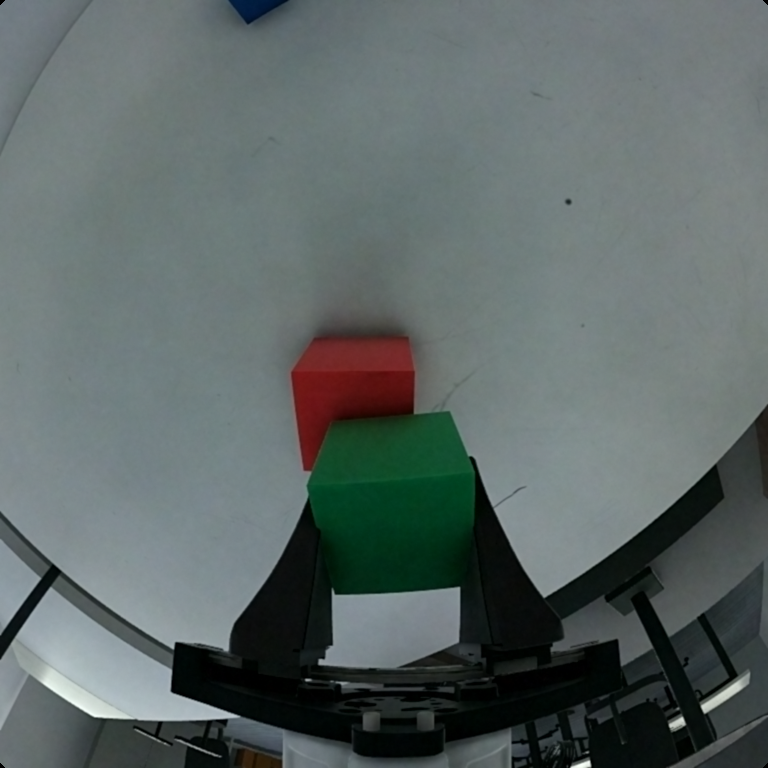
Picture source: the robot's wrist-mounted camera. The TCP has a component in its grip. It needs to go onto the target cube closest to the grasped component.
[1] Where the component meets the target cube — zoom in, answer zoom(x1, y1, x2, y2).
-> zoom(230, 240, 560, 570)
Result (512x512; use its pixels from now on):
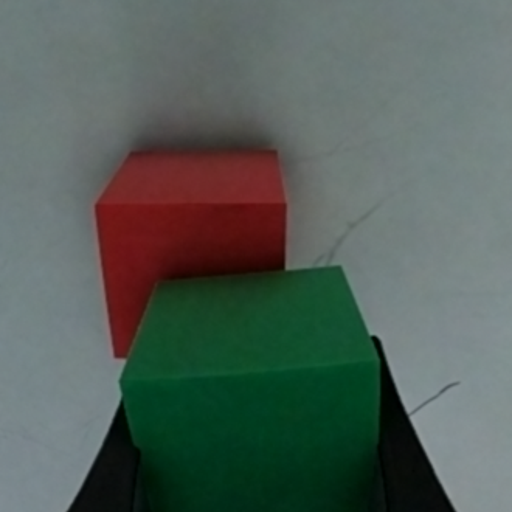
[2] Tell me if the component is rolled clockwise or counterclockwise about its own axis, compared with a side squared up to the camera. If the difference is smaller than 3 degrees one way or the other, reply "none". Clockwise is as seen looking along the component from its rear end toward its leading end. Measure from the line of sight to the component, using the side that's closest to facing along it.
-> Counterclockwise
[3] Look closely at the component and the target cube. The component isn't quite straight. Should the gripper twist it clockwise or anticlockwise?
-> clockwise
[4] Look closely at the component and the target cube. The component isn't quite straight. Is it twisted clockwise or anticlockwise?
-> anticlockwise
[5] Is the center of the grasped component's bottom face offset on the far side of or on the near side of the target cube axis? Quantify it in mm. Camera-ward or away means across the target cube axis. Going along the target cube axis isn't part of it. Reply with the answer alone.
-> 17.6 mm to the far side
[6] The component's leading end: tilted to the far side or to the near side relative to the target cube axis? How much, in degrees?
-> 6 degrees to the far side
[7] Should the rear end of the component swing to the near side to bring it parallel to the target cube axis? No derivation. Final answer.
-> No
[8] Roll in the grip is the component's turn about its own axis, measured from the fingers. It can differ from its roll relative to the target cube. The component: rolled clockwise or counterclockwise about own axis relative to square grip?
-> Counterclockwise
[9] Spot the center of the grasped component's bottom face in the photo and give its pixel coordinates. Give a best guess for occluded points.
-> (257,353)
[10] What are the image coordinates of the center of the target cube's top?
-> (192,288)
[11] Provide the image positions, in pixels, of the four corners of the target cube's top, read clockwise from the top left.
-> (92,203), (288,202), (283,361), (113,359)
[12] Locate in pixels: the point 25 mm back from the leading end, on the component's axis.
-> (257,403)
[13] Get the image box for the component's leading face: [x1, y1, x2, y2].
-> [156, 264, 346, 428]
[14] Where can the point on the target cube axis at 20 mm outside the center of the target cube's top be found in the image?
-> (185,329)
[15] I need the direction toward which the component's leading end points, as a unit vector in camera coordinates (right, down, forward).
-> [0.02, -0.29, 0.96]
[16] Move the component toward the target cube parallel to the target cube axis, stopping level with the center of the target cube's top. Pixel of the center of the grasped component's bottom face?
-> (256,345)
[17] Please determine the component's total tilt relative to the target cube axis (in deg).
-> 6
